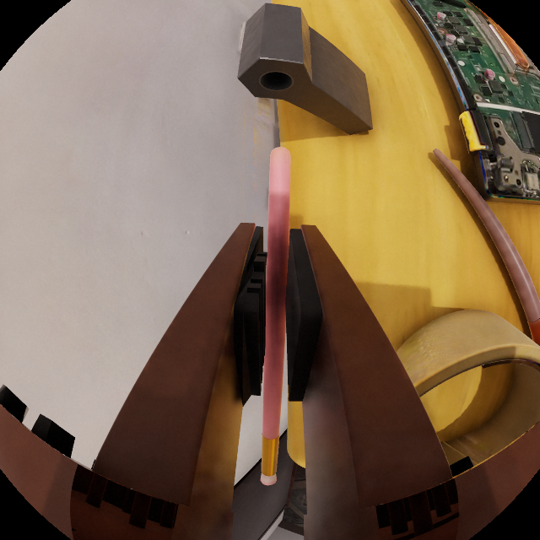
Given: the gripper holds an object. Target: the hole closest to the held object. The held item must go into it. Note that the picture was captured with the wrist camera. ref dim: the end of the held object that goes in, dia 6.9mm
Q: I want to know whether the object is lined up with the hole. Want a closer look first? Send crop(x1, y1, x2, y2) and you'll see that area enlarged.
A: crop(170, 60, 400, 290)
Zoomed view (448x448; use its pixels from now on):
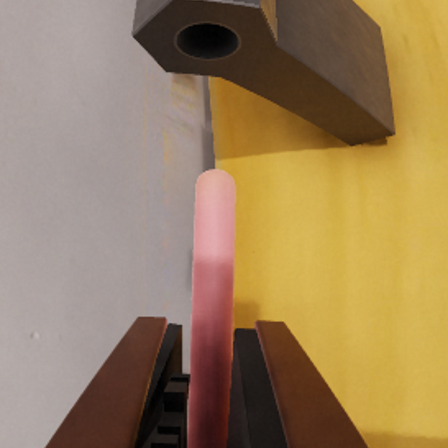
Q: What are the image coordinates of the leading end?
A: (215, 172)
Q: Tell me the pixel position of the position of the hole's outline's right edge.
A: (238, 43)
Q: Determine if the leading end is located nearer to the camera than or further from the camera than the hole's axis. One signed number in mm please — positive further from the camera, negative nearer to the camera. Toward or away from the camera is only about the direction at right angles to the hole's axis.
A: 3.4
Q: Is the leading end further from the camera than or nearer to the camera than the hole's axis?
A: further
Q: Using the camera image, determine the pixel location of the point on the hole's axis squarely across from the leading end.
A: (202, 164)
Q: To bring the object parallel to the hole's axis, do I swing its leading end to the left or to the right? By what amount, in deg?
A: 1° right
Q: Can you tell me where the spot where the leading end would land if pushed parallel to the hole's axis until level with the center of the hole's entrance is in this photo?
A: (219, 52)
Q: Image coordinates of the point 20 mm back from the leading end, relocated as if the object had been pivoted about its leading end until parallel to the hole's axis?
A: (211, 282)
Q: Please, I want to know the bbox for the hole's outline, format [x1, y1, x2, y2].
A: [176, 23, 238, 58]
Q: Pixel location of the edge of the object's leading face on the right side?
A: (233, 173)
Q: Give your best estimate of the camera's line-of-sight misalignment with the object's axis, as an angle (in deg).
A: 66
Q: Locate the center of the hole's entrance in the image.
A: (207, 42)
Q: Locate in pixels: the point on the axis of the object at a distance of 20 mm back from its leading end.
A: (213, 282)
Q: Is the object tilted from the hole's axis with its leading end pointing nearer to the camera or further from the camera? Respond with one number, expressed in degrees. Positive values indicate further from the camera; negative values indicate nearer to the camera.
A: 1
